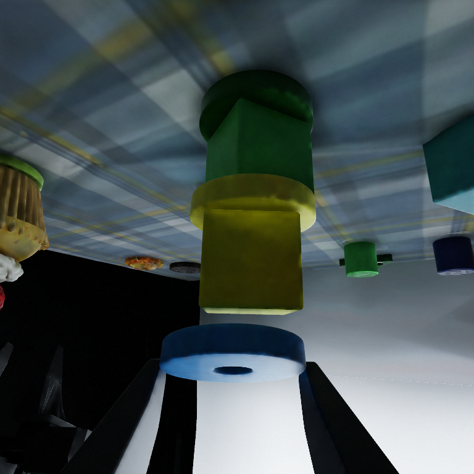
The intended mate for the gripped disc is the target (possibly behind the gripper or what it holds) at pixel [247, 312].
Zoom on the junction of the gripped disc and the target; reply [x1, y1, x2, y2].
[110, 204, 380, 474]
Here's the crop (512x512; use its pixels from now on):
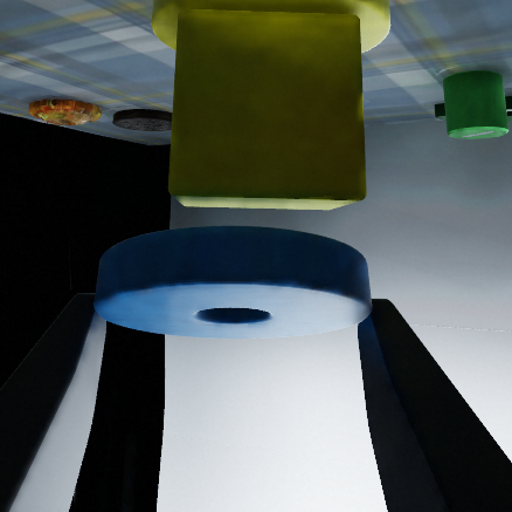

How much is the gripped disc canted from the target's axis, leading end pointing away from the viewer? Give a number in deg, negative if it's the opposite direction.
16

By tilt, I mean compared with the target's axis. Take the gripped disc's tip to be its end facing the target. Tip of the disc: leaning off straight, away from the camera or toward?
Away

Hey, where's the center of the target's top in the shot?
x=261, y=205

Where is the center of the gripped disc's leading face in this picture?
x=233, y=267

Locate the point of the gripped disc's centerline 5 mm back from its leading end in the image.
x=233, y=298

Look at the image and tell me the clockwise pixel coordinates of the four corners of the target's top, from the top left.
x=166, y=195, x=370, y=200, x=332, y=212, x=178, y=208

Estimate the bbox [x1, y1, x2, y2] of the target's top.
[166, 195, 370, 212]

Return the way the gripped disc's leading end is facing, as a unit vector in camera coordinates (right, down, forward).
[0.01, -0.83, 0.55]

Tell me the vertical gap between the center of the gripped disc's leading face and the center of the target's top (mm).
10 mm

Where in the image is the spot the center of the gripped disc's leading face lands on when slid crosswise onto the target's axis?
x=260, y=267

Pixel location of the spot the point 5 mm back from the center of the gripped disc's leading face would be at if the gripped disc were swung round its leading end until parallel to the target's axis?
x=233, y=299

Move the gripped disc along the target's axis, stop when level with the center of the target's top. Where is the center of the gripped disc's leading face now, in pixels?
x=235, y=204
